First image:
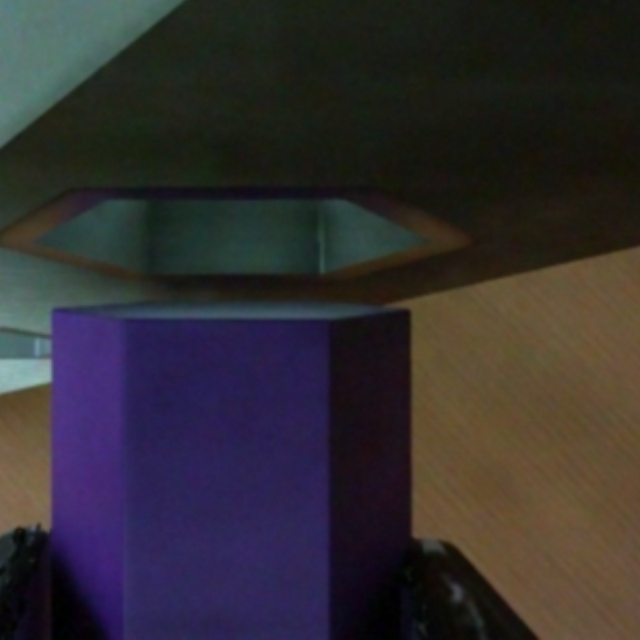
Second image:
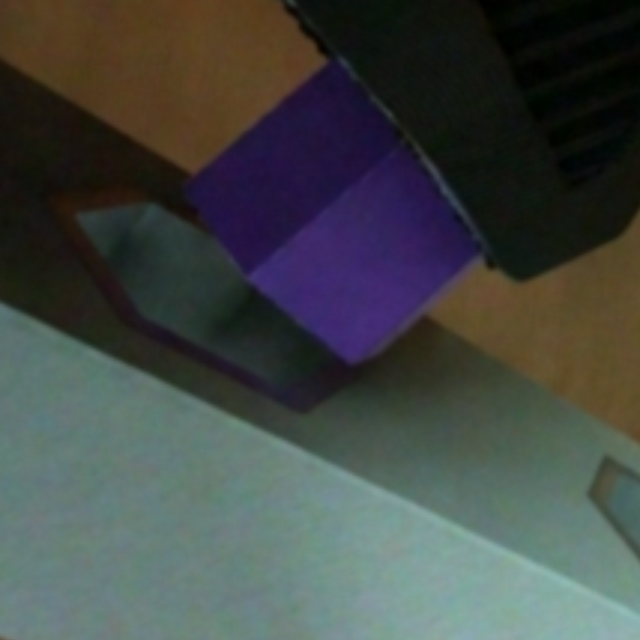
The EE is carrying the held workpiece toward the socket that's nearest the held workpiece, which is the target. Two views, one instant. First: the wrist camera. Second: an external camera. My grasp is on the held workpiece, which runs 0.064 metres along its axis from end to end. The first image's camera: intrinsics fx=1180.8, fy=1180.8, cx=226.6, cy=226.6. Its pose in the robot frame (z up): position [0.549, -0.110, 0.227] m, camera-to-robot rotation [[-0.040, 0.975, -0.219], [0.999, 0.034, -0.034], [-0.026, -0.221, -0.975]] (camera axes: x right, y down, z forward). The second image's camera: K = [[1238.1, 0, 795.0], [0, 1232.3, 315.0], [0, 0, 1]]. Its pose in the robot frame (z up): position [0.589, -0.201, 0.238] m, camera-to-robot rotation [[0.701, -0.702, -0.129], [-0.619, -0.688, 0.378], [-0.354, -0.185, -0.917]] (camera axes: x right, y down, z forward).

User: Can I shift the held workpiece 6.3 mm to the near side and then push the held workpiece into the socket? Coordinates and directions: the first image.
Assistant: No. Tilt the held workpiece's back end 12° to the near side, pivoting on its leading end. Then make that move, and guide it straight in.
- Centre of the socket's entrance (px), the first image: [230, 242]
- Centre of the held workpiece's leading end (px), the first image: [230, 308]
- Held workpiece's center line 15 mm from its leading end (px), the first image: [230, 497]
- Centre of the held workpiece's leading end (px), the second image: [284, 277]
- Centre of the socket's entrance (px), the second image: [214, 291]
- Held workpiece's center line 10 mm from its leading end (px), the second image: [354, 216]
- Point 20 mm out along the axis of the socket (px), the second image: [335, 150]
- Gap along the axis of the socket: 4.0 mm
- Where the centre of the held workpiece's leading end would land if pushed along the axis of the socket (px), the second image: [260, 303]
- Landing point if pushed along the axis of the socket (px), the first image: [230, 258]

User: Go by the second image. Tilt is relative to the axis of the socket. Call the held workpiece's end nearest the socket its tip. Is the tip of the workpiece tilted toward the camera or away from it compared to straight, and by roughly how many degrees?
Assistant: Toward the camera, 9°

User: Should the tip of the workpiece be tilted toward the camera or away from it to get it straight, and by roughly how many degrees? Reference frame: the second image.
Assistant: Away from the camera, 9°

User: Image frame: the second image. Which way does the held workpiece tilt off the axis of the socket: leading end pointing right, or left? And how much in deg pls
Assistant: 8° left

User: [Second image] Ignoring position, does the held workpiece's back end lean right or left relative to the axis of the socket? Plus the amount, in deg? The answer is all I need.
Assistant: 8° right
